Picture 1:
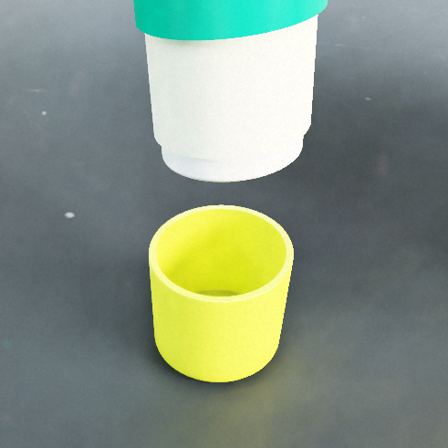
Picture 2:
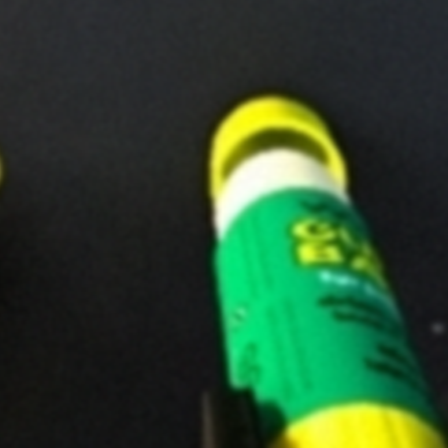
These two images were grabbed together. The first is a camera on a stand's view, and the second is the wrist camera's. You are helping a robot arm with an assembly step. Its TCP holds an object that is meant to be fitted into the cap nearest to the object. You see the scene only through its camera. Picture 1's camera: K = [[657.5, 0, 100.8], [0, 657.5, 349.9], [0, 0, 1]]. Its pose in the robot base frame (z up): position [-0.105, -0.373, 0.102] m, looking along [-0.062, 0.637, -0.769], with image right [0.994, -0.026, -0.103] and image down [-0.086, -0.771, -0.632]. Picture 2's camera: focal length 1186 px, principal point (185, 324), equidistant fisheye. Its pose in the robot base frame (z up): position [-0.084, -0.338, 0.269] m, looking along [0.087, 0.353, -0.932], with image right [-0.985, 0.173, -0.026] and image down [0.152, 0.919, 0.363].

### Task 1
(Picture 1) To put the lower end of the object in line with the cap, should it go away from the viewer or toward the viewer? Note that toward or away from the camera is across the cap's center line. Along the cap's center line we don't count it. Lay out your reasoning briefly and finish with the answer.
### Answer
Picture 1: leading end at (230, 151), cap at (220, 250)
Picture 2: leading end at (280, 204), cap at (278, 185)
Let g be the gap along the axis, d the offset away from picture 1's camera, and s the offset to the right in picture 1
s ≈ 1.1 mm
In picture 1 it looks 17.7 mm out along the axis: 0.74 g + 0.67 d = 17.7
In picture 2 it looks 4.0 mm out along the axis: 0.26 g + 0.94 d - 0.21 s = 4.0
Solving: g = 26.5 mm, d = -2.8 mm
Final answer: away
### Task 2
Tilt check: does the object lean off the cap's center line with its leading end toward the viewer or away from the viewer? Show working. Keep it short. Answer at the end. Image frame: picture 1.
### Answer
Leading end at (230, 151)
20 mm back along its center line: (229, 34)
If it were straight, that would be at (237, 42)
The difference has a component of 10.0 px away from the viewer
At about 3.02 px/mm, that's 10.0 / 3.02 = 3.3 mm
Its tail end leans asin(3.3 / 20) = 9° that way, so its leading end points toward the viewer
Final answer: toward
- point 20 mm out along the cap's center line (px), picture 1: (223, 171)
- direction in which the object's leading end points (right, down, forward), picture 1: [0.14, 0.75, 0.64]
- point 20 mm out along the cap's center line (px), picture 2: (283, 209)
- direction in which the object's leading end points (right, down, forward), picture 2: [-0.04, -0.51, 0.86]
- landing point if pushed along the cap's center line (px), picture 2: (274, 173)
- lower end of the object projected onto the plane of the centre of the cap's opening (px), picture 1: (224, 258)
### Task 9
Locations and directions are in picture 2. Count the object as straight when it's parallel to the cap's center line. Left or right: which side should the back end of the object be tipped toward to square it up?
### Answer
Left
